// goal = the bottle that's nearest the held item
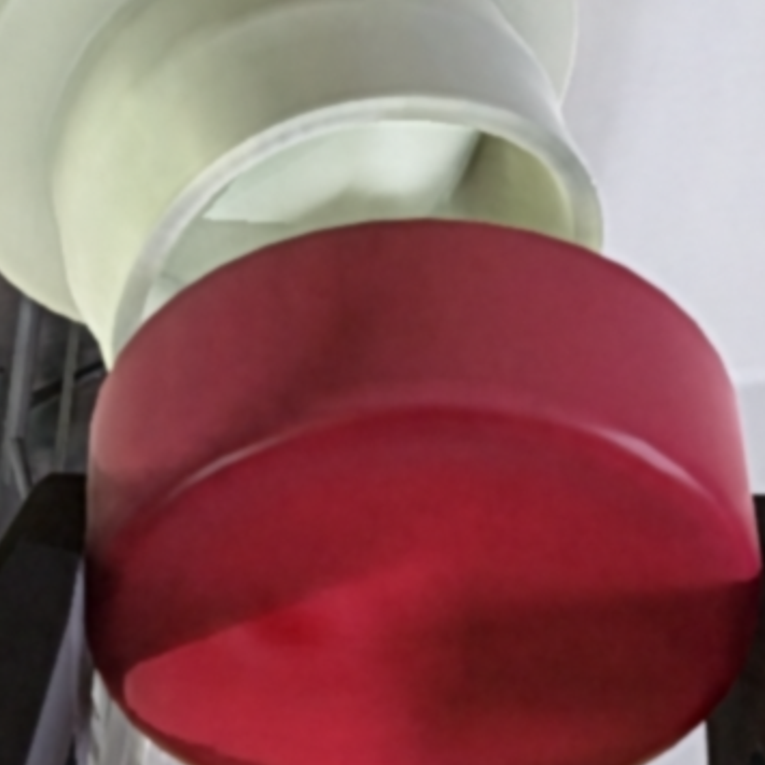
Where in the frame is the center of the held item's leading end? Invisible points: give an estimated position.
(415, 452)
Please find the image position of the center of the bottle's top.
(363, 304)
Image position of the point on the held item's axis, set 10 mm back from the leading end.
(420, 586)
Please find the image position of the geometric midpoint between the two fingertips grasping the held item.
(408, 555)
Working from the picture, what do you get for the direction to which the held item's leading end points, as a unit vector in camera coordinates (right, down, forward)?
[-0.02, -0.66, 0.75]
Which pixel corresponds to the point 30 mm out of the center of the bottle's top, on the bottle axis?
(523, 663)
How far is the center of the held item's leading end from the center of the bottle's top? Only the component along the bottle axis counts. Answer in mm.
14 mm
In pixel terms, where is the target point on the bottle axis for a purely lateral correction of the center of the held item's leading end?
(429, 452)
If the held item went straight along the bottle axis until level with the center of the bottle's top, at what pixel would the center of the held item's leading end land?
(350, 304)
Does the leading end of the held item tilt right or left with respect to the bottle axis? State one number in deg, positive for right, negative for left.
16.1
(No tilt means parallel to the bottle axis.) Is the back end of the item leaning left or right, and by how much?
Left, 16.1°
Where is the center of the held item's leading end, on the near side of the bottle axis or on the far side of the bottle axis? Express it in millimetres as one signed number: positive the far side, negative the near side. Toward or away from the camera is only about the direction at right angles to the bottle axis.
0
